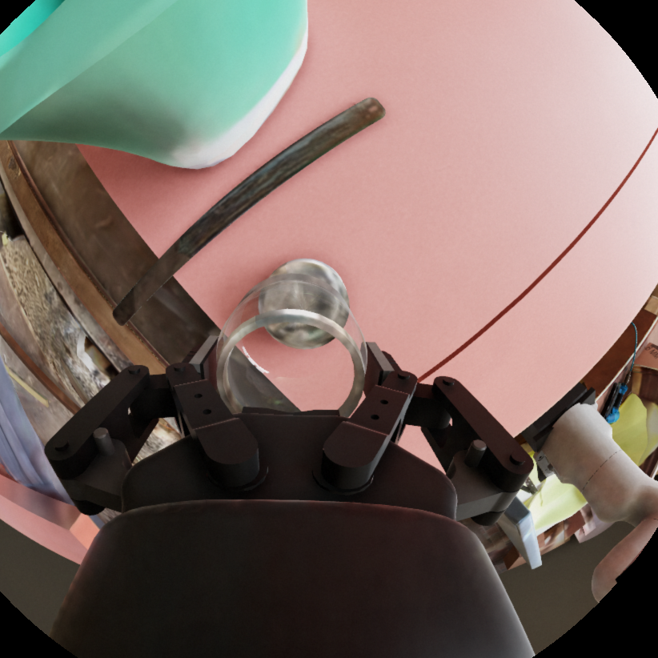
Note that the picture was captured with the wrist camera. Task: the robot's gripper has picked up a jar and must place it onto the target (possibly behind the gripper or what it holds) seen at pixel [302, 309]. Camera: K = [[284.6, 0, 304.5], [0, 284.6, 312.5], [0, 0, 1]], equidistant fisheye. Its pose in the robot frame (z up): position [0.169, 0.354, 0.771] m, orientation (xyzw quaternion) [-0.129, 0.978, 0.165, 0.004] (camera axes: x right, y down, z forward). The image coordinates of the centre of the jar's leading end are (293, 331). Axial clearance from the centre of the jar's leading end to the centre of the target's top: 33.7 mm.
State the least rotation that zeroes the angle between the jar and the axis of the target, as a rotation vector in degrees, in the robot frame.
[-2, 3, 0]
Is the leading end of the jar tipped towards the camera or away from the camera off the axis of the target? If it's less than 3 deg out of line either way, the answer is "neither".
neither
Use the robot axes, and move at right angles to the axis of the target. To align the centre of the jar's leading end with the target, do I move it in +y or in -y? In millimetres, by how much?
-y, 4.5 mm
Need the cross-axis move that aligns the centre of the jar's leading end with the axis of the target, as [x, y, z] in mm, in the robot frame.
[-3.0, -4.5, 0.0]
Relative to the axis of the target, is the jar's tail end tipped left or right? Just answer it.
right
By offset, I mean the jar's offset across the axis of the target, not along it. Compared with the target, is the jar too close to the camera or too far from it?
Too far
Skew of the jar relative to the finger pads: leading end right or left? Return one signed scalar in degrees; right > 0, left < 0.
1
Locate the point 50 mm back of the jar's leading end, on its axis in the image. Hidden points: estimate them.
(290, 371)
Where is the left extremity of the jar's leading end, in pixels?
(238, 321)
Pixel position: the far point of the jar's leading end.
(283, 379)
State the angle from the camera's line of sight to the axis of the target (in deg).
18 deg
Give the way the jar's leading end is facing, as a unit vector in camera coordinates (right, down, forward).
[-0.01, -0.31, 0.95]
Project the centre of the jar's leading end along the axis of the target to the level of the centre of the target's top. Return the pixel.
(297, 314)
